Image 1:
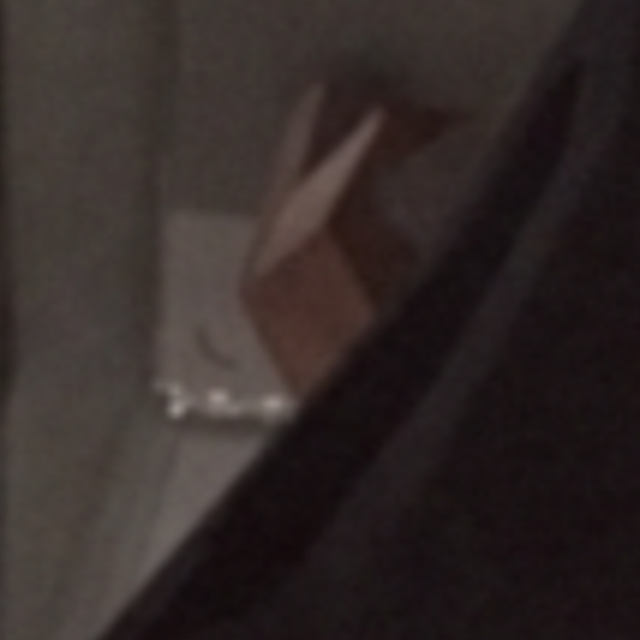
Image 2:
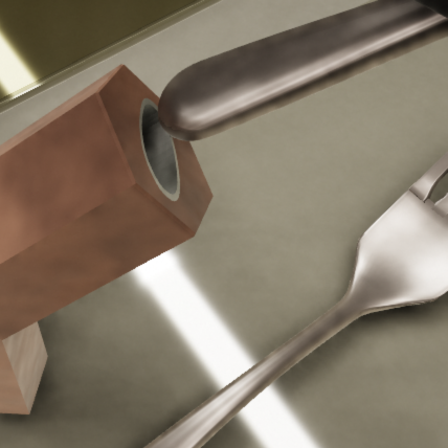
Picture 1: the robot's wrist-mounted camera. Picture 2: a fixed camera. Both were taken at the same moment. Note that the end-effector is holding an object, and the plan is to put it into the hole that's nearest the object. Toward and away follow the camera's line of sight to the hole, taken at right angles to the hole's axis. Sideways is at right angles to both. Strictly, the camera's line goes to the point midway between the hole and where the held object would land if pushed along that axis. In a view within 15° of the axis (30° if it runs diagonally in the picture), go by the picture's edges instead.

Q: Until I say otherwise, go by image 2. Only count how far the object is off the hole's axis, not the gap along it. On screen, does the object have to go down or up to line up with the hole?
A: Down

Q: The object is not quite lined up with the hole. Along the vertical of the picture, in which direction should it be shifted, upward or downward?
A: Downward

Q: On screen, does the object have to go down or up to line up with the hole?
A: Down

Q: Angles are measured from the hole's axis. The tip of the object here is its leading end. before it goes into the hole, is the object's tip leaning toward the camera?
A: yes

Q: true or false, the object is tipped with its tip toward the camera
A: true

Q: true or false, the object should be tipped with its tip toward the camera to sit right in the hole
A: false

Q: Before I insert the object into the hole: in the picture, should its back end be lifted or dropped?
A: Lifted
